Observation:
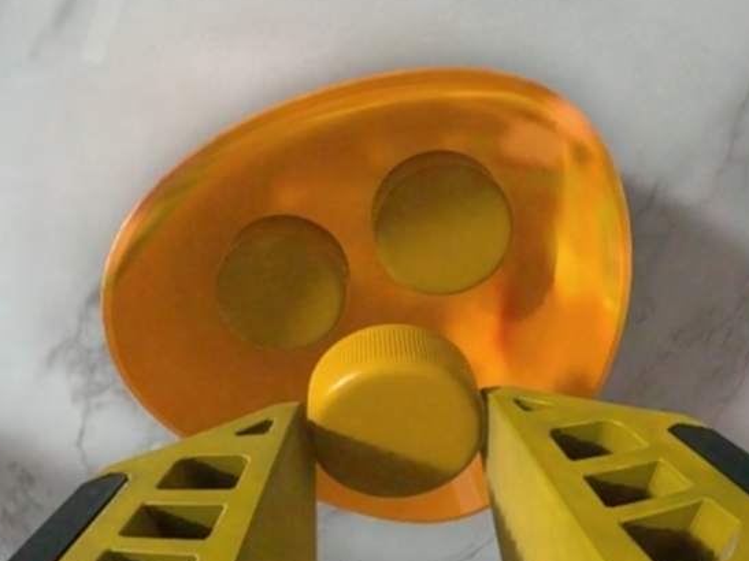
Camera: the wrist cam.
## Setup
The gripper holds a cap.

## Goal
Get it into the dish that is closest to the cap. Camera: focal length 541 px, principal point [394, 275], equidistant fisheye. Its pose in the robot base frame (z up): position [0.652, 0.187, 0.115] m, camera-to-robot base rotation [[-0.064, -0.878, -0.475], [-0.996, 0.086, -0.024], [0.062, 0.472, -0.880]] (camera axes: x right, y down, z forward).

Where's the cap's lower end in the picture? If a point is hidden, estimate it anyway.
[393, 397]

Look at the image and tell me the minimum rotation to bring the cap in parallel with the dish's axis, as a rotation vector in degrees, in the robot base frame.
[0, -6, 0]

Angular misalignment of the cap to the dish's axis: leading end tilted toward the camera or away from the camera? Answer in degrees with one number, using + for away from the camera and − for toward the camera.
6

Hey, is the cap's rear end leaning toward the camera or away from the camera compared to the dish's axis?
Toward

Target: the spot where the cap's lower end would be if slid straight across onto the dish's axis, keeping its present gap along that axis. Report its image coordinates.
[391, 393]

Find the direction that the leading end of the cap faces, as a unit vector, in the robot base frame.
[-0.10, 0.01, -0.99]

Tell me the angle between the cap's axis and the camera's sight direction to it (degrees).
35°

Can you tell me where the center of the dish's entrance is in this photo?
[388, 358]

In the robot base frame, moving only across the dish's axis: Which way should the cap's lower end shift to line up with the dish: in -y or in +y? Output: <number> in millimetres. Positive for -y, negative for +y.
-0.2

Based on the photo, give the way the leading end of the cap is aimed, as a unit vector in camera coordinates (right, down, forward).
[-0.06, -0.38, 0.92]

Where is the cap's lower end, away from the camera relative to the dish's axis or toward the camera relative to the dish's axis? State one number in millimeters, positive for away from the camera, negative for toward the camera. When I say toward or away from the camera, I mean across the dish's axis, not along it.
1.0

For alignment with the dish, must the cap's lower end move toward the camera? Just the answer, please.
Yes

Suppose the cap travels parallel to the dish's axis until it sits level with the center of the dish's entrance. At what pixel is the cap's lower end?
[390, 362]
